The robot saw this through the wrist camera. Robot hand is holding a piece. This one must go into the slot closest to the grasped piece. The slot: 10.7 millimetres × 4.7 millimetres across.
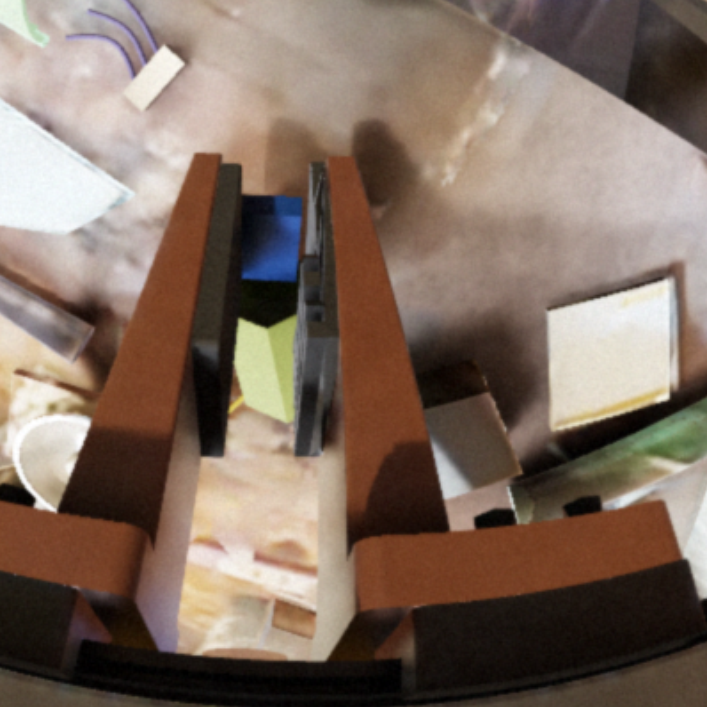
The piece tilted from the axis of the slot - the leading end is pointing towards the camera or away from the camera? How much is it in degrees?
13 deg away
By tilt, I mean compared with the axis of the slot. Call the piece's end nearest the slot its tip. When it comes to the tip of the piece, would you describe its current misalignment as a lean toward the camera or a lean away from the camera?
Away
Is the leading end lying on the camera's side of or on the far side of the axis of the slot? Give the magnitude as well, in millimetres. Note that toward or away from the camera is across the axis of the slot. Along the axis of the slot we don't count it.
1.9 mm to the far side
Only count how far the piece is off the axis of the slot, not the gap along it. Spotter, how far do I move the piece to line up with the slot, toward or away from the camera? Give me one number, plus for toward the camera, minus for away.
+1.9 mm
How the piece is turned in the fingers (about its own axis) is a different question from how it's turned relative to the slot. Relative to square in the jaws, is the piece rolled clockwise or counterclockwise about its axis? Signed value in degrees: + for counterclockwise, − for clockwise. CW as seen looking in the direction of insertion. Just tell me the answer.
-2
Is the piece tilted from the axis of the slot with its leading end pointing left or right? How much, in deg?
7 deg left
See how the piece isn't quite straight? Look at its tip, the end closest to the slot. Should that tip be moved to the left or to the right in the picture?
Right
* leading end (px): (268, 270)
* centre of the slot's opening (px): (269, 288)
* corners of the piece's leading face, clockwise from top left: (240, 260), (296, 263), (295, 281), (238, 278)
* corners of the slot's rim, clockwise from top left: (241, 281), (299, 276), (299, 294), (239, 299)
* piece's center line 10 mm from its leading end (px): (268, 236)
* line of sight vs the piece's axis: 35 deg
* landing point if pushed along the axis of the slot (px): (269, 280)
